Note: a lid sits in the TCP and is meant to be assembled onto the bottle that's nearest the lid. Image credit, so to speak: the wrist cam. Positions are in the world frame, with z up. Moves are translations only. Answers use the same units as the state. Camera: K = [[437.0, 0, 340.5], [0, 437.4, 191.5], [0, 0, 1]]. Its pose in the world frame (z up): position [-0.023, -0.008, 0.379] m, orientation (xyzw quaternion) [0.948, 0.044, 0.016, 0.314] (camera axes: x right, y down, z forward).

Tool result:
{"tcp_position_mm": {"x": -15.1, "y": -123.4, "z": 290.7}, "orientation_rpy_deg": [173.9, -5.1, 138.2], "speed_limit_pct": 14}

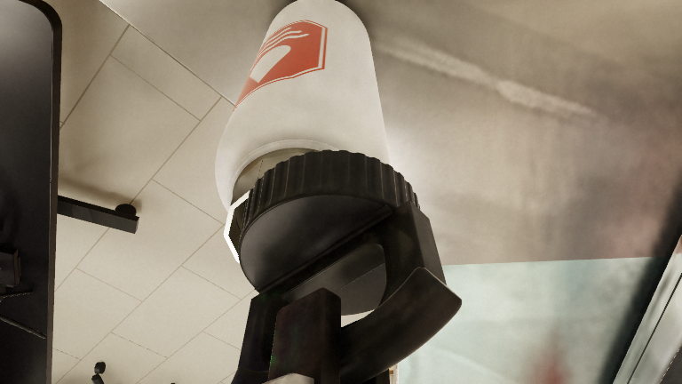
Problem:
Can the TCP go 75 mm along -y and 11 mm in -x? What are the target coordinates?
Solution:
{"x": -26.1, "y": -198.4, "z": 290.7}
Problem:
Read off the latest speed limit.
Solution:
14%
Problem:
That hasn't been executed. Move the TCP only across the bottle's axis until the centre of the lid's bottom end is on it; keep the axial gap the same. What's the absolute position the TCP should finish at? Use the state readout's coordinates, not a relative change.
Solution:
{"x": -29.6, "y": -140.7, "z": 290.7}
